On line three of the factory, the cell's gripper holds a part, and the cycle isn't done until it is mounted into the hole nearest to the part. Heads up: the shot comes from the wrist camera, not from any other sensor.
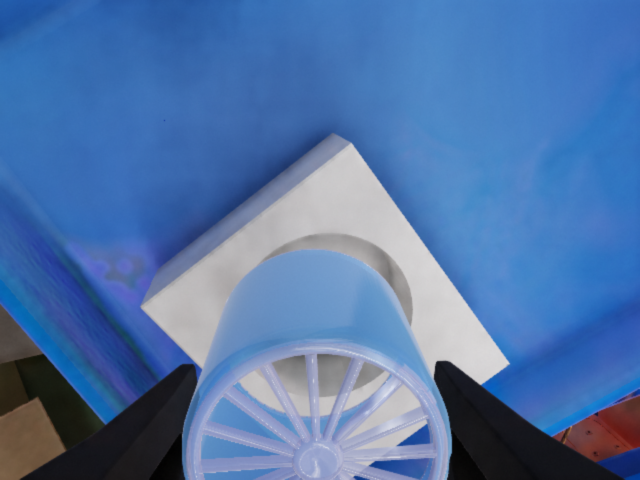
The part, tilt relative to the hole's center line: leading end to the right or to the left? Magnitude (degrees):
5.4 degrees right

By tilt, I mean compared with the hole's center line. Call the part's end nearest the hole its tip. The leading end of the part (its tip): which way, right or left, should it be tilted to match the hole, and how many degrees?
Left, 5.4°

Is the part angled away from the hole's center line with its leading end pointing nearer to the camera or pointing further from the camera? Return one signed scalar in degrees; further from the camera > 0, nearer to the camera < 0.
3.4

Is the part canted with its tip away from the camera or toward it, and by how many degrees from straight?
Tip away from the camera, 3.4°

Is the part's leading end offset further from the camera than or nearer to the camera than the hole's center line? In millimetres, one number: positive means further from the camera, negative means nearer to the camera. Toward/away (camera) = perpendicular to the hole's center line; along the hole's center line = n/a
-5.7

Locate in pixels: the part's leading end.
[312, 338]

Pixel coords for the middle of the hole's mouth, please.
[326, 319]

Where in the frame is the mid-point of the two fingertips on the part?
[315, 383]

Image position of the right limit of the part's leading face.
[403, 313]

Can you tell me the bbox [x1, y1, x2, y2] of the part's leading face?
[218, 248, 405, 420]

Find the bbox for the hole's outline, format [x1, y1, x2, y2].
[235, 232, 412, 397]

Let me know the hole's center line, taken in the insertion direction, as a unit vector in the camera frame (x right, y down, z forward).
[-0.14, -0.29, 0.95]

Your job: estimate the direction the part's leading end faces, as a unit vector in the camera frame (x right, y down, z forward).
[-0.03, -0.26, 0.97]

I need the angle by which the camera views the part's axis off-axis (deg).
26.0

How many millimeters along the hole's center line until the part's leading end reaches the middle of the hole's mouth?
20.6 mm

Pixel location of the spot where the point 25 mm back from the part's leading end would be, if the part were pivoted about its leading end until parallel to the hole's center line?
[325, 385]

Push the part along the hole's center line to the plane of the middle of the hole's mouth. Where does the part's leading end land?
[305, 309]
